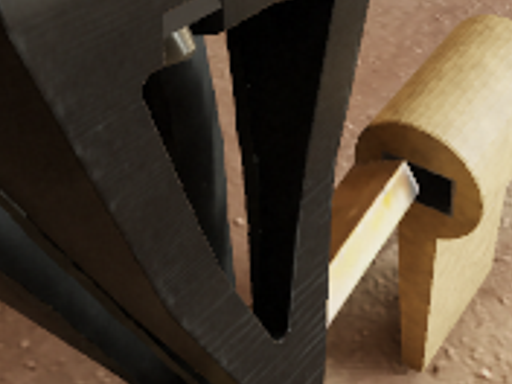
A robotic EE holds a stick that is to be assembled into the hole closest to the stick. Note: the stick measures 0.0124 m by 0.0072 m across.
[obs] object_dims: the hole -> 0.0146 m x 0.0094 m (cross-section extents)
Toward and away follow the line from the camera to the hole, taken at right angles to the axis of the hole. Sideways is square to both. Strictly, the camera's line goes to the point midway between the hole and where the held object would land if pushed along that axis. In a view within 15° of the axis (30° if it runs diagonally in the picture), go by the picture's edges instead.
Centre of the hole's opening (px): (417, 184)
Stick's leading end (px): (388, 174)
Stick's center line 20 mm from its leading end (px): (340, 243)
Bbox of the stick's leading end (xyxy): [353, 156, 422, 192]
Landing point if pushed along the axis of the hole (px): (395, 166)
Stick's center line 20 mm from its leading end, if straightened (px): (332, 242)
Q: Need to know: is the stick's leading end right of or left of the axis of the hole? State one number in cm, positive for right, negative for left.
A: -0.54
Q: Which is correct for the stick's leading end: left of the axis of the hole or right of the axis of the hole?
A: Left
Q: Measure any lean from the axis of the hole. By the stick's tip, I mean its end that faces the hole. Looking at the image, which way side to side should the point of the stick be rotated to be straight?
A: Right
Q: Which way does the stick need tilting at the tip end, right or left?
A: Right
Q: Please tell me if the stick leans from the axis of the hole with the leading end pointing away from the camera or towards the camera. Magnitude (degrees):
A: Away, 3.3°
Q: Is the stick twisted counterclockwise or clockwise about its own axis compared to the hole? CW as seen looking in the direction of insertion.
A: Counterclockwise
